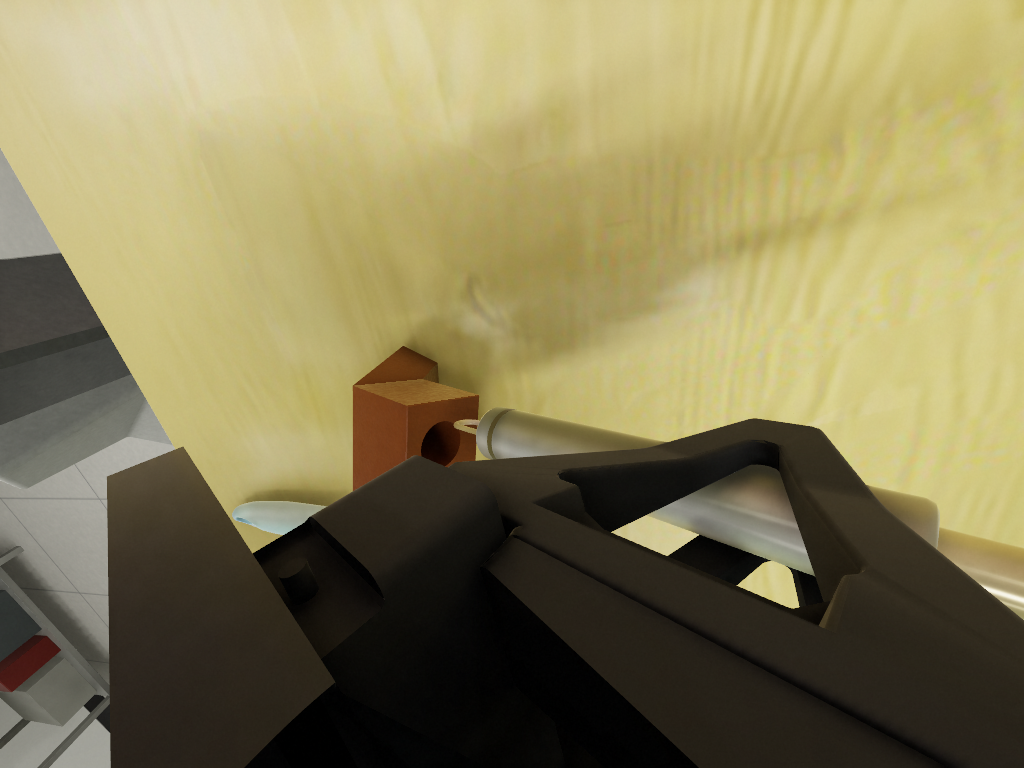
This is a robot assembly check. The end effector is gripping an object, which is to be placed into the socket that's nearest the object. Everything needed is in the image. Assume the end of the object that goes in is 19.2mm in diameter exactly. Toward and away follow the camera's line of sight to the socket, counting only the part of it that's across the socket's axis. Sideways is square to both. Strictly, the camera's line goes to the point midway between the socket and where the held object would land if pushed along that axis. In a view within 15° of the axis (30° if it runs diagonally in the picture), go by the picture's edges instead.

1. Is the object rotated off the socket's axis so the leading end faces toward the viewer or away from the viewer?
Away
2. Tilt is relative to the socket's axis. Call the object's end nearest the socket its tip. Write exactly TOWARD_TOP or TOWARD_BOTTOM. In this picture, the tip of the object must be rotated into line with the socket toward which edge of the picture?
TOWARD_TOP
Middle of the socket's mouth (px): [441, 444]
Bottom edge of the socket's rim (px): [431, 468]
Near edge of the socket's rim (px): [423, 438]
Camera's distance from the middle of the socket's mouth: 17.1 cm
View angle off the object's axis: 39 degrees
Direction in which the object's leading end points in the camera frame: [-0.70, -0.11, 0.71]
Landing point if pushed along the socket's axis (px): [445, 417]
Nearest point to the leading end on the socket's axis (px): [455, 451]
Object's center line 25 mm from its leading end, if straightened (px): [505, 438]
